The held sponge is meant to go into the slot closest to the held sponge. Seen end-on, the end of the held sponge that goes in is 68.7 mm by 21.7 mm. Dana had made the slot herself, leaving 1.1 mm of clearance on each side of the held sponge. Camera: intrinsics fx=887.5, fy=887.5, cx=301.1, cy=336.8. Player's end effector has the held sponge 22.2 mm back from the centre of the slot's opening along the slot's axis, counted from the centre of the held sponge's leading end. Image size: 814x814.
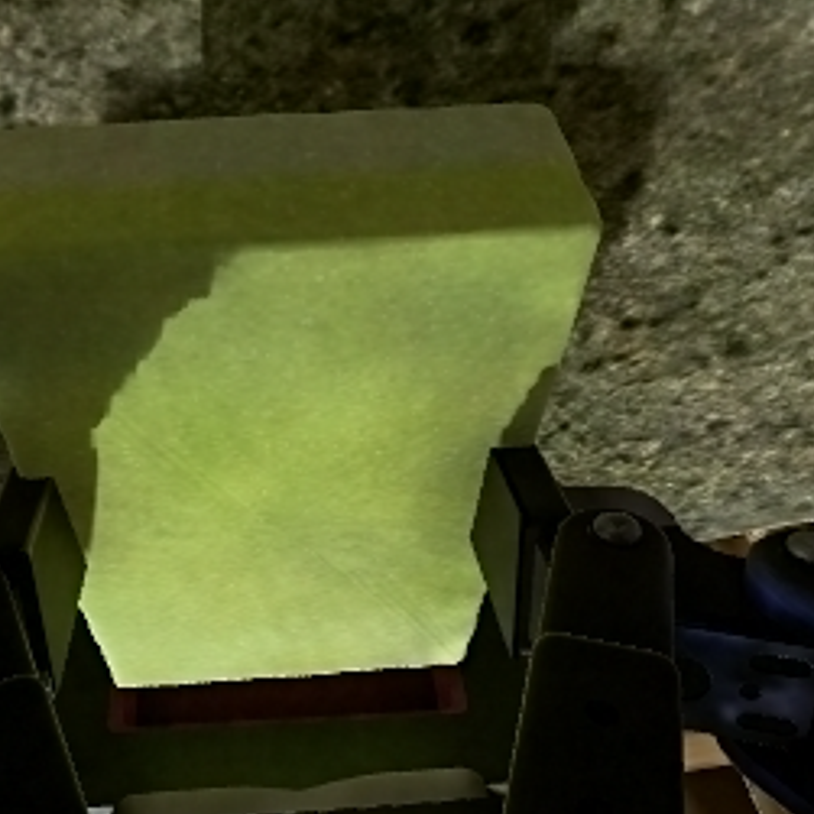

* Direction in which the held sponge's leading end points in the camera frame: [0.01, 0.66, 0.75]
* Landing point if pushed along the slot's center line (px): (289, 682)
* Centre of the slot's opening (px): (286, 666)
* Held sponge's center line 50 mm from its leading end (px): (281, 497)
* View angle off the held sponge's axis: 23.2°
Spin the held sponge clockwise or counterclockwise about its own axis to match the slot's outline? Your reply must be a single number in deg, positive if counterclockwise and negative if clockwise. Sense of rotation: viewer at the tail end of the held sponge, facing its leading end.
-0.9
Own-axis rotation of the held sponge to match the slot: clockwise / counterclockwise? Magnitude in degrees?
Clockwise, 0.9°
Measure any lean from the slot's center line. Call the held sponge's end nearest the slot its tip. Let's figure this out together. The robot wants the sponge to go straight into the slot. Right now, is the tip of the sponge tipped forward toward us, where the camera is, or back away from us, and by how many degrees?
Back away from us, 8.3 degrees.
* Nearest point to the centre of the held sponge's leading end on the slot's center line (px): (285, 610)
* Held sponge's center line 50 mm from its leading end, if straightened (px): (284, 461)
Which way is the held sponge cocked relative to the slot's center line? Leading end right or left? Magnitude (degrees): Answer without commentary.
Right, 0.7°
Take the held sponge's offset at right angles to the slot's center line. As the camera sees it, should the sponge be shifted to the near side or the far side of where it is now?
the far side
